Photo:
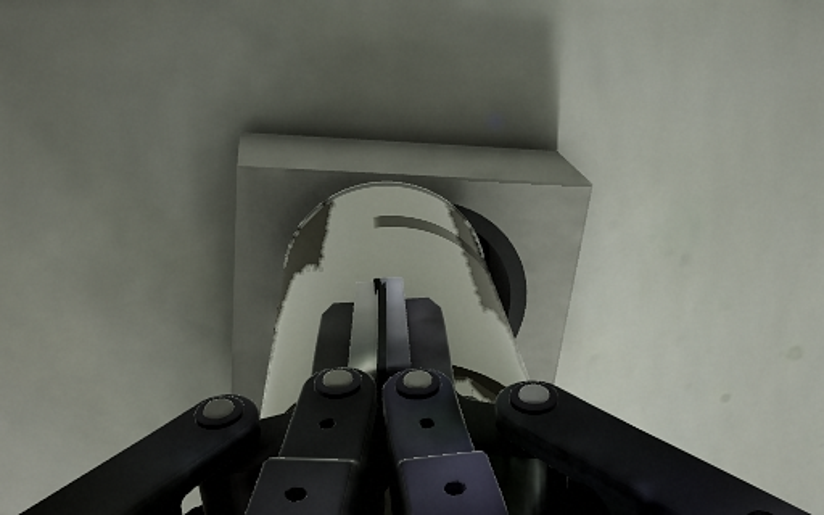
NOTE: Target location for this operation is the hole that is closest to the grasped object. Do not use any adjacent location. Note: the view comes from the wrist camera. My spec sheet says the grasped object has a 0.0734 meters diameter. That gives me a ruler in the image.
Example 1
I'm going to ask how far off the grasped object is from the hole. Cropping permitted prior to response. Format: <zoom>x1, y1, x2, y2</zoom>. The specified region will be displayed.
<zoom>50, 0, 540, 490</zoom>
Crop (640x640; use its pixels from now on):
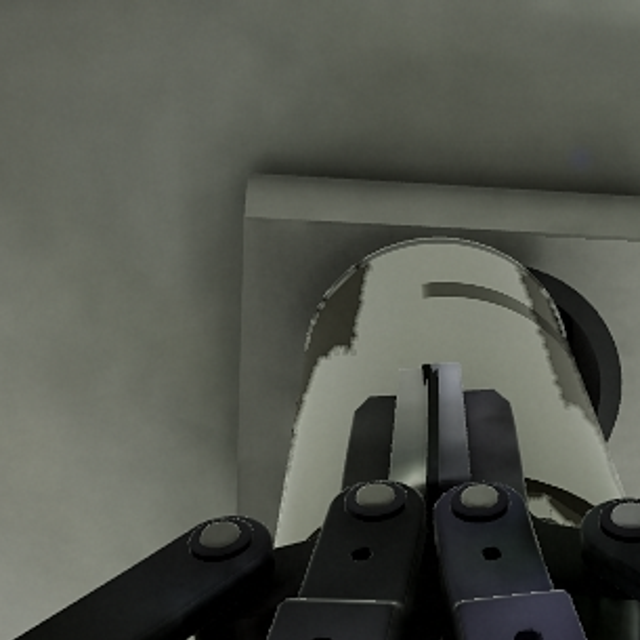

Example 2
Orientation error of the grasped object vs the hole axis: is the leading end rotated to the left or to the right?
right

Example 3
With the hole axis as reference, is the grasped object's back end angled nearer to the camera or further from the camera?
nearer

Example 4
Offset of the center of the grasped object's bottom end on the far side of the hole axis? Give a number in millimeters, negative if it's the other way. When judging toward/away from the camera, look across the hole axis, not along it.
-25.7

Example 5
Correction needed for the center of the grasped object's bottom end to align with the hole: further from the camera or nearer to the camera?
further

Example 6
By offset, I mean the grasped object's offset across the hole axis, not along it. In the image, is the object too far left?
Yes

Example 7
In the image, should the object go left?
No

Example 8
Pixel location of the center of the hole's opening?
(480, 400)

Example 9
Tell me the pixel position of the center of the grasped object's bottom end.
(436, 363)

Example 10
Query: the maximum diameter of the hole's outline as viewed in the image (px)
248 px

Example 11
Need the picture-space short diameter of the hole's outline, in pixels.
218 px

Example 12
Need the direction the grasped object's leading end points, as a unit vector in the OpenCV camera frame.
[-0.07, -0.39, 0.92]

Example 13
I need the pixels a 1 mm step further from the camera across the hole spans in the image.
2.9

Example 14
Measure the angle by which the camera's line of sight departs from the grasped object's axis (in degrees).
25°

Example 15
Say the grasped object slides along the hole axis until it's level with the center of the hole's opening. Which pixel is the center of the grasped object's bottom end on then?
(428, 336)
